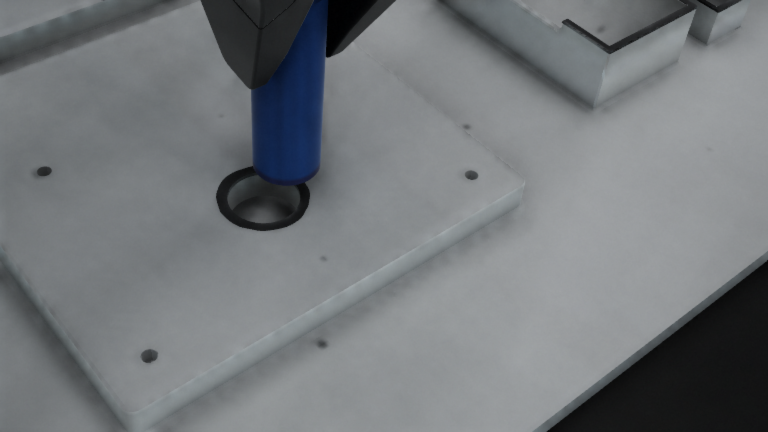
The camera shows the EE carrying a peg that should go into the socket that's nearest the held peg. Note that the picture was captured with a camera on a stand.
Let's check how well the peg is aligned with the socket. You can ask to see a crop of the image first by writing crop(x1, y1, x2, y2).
crop(140, 0, 440, 300)
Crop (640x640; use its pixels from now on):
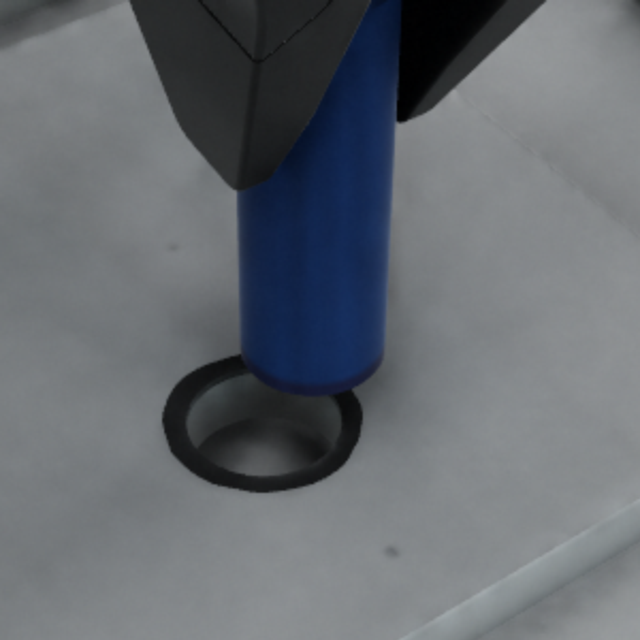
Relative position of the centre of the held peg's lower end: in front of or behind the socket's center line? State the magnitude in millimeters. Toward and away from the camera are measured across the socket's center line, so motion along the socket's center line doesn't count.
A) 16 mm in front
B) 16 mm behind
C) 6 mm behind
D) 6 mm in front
C
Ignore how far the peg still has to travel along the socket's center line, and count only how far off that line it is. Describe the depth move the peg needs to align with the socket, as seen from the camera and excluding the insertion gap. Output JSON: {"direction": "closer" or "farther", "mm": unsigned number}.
{"direction": "closer", "mm": 6}
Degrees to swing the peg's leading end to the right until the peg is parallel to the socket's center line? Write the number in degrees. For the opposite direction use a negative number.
0
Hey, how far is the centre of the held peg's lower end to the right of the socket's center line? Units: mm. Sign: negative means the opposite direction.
5
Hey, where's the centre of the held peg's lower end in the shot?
(312, 348)
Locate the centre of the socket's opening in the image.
(264, 420)
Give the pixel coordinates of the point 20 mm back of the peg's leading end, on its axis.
(314, 209)
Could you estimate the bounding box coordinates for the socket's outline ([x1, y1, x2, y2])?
[186, 366, 341, 475]
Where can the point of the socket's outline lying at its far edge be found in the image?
(264, 366)
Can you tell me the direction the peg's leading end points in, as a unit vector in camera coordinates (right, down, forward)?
[-0.08, 0.68, 0.72]
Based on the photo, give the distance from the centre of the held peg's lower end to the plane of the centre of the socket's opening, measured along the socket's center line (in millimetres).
5
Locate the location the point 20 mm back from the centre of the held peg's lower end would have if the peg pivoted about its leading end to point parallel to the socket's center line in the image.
(312, 208)
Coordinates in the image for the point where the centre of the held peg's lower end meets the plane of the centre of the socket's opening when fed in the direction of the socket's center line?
(312, 383)
